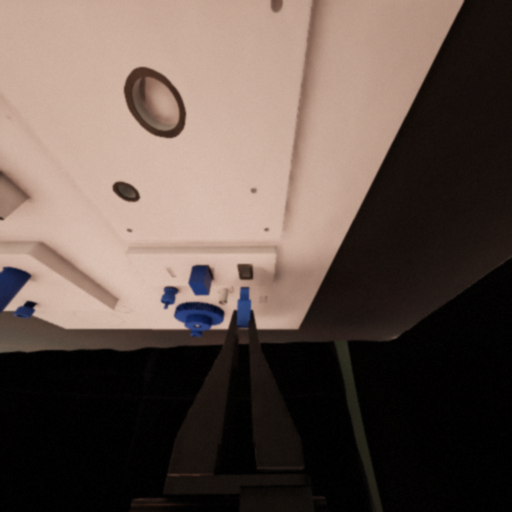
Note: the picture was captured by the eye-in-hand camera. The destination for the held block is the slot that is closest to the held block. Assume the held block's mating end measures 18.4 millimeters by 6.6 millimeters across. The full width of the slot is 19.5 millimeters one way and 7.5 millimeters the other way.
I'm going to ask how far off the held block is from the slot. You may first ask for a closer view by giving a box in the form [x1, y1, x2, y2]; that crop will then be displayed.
[190, 200, 320, 330]
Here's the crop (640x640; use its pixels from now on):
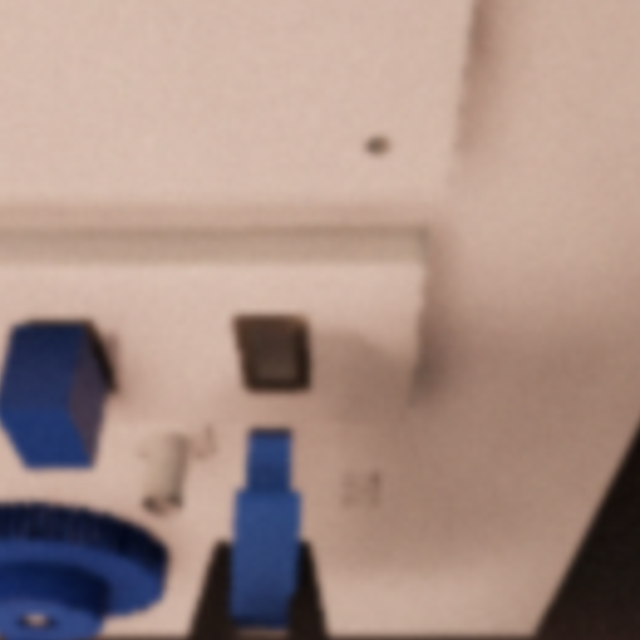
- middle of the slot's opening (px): (274, 356)
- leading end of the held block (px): (268, 448)
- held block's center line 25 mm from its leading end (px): (262, 615)
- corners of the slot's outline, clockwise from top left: (248, 324), (293, 324), (297, 384), (256, 385)
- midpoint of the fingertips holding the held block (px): (267, 560)
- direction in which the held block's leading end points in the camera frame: [0.01, -0.87, 0.49]
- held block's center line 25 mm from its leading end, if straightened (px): (260, 609)
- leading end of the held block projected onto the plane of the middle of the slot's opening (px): (273, 337)

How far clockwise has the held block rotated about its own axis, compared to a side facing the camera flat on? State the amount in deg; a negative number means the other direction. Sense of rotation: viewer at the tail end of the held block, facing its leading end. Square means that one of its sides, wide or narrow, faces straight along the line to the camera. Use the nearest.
+2

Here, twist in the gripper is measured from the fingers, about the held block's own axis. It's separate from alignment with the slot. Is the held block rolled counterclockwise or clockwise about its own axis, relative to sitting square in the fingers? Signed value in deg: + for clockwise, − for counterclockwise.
+5

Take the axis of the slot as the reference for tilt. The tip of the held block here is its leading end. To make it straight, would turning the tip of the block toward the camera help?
No

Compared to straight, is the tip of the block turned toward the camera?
Yes

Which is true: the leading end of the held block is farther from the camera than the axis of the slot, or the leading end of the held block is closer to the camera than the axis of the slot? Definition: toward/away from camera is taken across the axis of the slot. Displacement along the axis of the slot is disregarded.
closer

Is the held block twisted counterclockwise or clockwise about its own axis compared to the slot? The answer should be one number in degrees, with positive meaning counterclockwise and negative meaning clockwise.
-6
